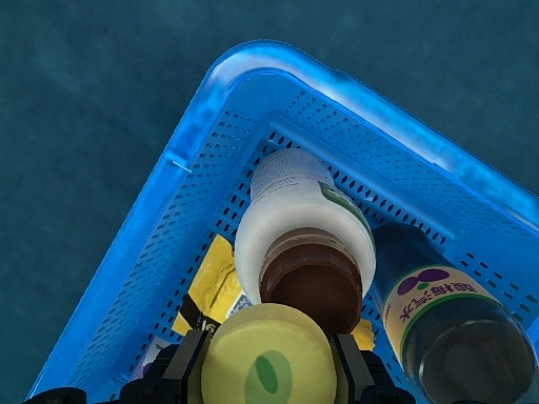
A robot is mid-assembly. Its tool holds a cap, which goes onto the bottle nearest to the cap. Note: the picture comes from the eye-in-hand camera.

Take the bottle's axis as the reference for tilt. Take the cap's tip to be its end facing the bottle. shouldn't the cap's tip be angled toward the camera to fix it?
yes
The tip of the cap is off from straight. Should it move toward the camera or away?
toward
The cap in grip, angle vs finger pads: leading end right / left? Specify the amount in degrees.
right, 1 degree
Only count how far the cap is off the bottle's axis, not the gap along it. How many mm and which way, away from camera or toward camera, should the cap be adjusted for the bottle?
10.0 mm toward the camera.
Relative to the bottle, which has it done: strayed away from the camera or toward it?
away
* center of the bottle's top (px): [314, 306]
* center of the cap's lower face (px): [269, 360]
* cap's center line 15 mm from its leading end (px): [268, 386]
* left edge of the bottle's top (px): [265, 309]
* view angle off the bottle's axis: 26 degrees
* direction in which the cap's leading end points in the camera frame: [0.03, -0.16, 0.99]
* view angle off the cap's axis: 28 degrees
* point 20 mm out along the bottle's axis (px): [319, 334]
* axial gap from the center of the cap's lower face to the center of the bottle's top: 16.0 mm
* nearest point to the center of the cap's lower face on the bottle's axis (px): [318, 328]
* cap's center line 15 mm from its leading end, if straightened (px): [269, 389]
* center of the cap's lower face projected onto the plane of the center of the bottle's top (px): [270, 335]
